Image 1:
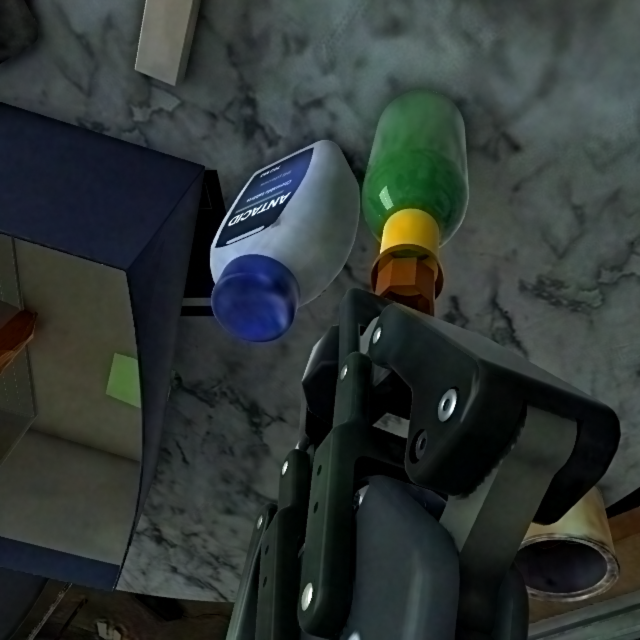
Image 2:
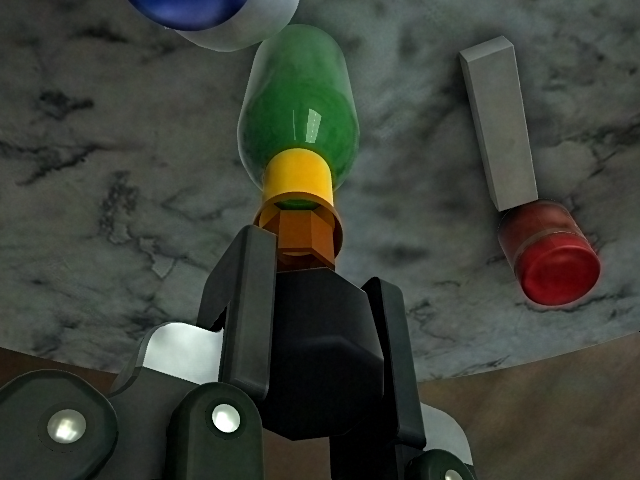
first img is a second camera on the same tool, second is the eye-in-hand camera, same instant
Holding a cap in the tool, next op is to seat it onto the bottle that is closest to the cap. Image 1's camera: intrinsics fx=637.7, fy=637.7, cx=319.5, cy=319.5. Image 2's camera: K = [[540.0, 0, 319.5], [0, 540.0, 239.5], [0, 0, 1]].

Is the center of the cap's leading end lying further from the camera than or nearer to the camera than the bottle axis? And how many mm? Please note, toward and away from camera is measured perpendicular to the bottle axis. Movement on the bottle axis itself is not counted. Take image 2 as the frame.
13.5 mm nearer
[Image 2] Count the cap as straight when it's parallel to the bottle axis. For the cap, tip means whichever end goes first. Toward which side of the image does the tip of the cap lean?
Left
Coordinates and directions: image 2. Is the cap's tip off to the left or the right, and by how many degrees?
The left, 4°
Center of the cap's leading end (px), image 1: [356, 355]
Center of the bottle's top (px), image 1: [404, 309]
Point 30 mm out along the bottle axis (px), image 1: [399, 365]
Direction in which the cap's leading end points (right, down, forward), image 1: [0.19, -0.53, 0.83]
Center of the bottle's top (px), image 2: [296, 279]
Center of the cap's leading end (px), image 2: [305, 314]
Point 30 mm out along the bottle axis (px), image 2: [294, 366]
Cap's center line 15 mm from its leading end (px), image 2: [311, 369]
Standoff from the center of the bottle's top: 28.2 mm
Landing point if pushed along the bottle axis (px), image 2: [305, 237]
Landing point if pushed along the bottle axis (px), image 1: [365, 304]
